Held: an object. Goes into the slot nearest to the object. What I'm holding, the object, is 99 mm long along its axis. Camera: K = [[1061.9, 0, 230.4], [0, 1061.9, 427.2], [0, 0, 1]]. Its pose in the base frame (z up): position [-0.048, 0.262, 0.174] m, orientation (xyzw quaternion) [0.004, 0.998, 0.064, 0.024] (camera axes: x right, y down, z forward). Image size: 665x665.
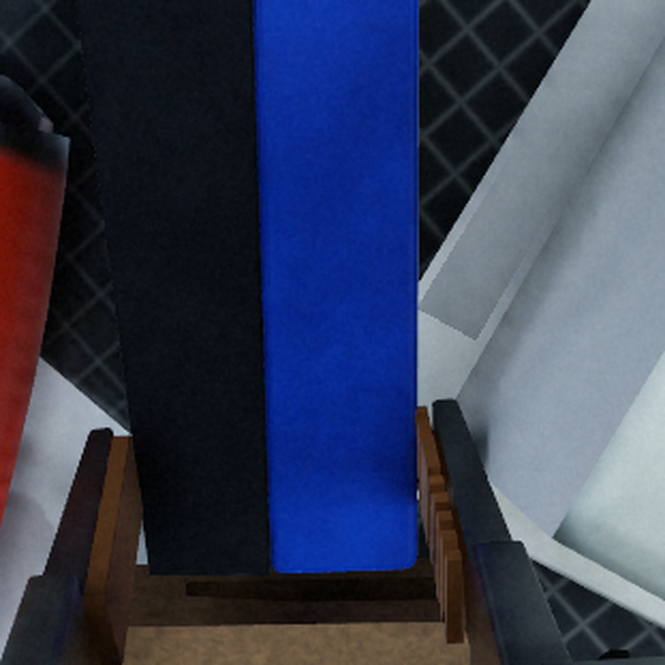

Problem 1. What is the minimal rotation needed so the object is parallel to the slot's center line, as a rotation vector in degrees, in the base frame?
[-5, 0, 0]

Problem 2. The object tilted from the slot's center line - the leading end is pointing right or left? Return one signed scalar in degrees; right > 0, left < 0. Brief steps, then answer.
Leading end at (279, 571)
50 mm back along its center line: (267, 293)
If it were straight, that would be at (270, 303)
The difference has a component of 2.8 px left
At about 6.55 px/mm, that's 2.8 / 6.55 = 0.4 mm
Its back end leans asin(0.4 / 50) = 0° that way
Answer: 0

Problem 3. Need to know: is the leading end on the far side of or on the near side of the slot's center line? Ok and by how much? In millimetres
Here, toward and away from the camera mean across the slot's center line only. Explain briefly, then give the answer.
Leading end at (279, 571), slot at (316, 590)
Gap along the axis ≈ 7.5 mm
Pushed straight in, it lands at (281, 605)
Its miss has a component of 14.9 px to the near side
Scale that way ≈ 3.51 px/mm
Offset = 14.9 / 3.51 = 4.2 mm
Answer: Near side, 4.2 mm

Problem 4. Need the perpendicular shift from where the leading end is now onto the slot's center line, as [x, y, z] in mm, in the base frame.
[-6.4, -1.7, -3.9]

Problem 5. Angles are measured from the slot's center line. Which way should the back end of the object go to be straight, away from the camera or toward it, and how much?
Toward the camera, 5 degrees.

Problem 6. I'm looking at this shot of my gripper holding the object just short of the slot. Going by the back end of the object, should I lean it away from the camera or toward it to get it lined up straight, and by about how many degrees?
Toward the camera, 5°
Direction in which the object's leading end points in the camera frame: [0.06, 0.92, 0.40]
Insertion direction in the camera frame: [0.05, 0.87, 0.48]
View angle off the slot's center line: 52°
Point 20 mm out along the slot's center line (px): (315, 496)
